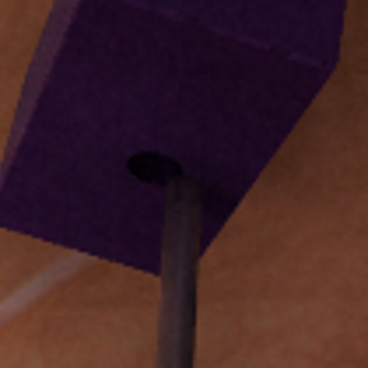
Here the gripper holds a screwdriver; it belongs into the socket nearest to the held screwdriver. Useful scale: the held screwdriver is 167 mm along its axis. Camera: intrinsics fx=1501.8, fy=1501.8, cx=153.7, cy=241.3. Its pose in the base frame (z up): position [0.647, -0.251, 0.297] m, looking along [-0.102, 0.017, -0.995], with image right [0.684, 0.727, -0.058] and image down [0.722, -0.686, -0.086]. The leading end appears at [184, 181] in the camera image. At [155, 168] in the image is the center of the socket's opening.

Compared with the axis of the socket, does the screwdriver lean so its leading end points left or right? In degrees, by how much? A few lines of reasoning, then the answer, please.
Leading end at [184, 181]
20 mm back along its center line: [177, 318]
If it were straight, that would be at [157, 317]
The difference has a component of 20.1 px right
At about 8.25 px/mm, that's 20.1 / 8.25 = 2.4 mm
Its tail end leans asin(2.4 / 20) = 7° that way, so its leading end points left
Answer: Left, 7 deg

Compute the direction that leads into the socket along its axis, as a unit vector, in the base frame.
[-0.54, 0.71, -0.45]

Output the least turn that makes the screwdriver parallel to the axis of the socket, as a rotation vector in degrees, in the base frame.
[2, -2, -6]
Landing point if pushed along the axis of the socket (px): [186, 171]
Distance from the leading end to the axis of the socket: 4.1 mm
